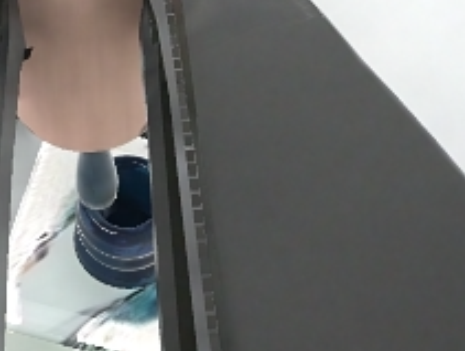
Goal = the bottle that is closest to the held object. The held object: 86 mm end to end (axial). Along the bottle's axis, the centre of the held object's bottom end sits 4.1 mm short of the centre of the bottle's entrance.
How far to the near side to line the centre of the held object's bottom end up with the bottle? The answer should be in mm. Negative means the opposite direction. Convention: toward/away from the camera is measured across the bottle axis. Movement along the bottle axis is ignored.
-1.8
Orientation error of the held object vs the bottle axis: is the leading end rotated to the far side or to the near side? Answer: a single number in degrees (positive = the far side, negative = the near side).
-2
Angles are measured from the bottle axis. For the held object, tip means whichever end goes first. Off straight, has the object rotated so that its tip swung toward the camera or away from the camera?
Toward the camera
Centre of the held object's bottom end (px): (97, 196)
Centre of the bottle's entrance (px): (127, 195)
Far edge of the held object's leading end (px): (96, 178)
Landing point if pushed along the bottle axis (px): (98, 211)
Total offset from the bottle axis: 3.8 mm
